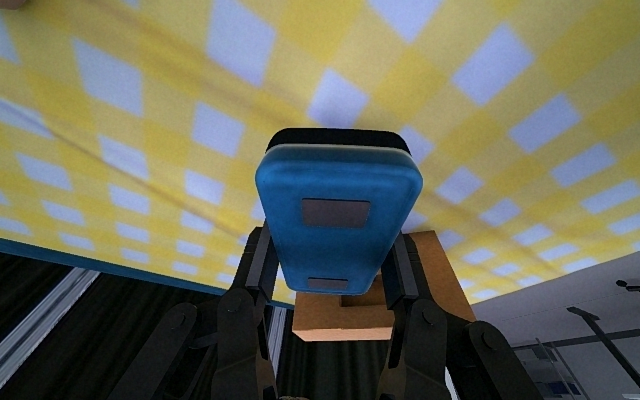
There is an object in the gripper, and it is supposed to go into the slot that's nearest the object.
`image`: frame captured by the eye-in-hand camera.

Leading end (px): [326, 278]
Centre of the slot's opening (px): [372, 289]
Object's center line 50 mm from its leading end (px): [330, 243]
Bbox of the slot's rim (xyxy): [337, 272, 414, 307]
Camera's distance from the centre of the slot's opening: 18.4 cm
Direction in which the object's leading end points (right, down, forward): [-0.01, 0.68, 0.73]
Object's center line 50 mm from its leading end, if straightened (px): [308, 240]
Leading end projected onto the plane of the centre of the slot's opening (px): [334, 293]

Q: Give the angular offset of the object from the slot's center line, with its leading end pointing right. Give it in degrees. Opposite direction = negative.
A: -13

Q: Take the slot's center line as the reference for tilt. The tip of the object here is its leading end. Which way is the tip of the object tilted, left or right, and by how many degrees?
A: Left, 13 degrees

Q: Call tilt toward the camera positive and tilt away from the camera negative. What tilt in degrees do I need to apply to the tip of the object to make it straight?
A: +6°

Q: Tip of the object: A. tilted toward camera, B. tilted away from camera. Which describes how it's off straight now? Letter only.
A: B
